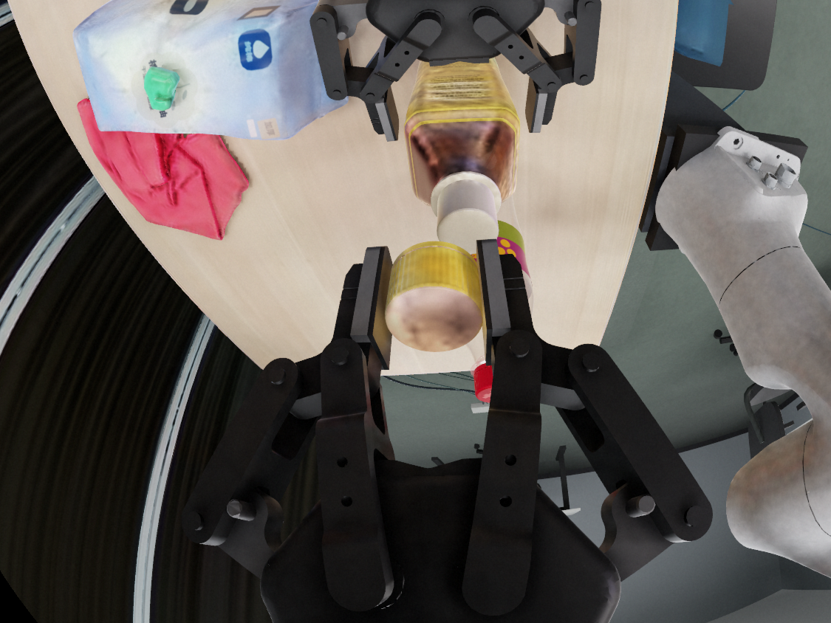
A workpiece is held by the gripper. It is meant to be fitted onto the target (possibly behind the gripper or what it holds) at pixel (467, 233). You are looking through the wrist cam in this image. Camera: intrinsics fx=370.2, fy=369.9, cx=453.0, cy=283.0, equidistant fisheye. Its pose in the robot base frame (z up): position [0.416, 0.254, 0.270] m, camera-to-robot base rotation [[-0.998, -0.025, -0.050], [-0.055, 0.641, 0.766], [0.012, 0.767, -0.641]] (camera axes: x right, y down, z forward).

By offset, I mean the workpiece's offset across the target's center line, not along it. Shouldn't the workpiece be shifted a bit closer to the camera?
No
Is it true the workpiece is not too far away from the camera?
Yes
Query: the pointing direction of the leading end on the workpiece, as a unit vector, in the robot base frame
[-0.01, 0.16, -0.99]
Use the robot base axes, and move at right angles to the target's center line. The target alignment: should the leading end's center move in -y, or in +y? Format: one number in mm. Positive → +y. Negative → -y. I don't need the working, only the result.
1
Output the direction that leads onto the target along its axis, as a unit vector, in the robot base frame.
[0.00, 0.00, -1.00]
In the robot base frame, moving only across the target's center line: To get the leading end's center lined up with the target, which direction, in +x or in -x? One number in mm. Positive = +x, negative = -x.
-13
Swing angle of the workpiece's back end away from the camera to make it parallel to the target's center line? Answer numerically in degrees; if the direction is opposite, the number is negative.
9
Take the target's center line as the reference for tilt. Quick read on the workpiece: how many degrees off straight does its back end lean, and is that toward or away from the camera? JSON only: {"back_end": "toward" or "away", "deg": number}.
{"back_end": "toward", "deg": 9}
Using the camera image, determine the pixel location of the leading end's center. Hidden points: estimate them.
[435, 277]
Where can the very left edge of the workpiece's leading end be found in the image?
[391, 278]
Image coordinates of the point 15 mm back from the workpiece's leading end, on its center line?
[434, 306]
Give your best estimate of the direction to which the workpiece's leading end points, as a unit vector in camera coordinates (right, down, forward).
[-0.01, -0.66, 0.75]
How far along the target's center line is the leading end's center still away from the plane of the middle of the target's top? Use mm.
25 mm
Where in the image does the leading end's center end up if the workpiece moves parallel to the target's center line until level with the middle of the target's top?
[436, 230]
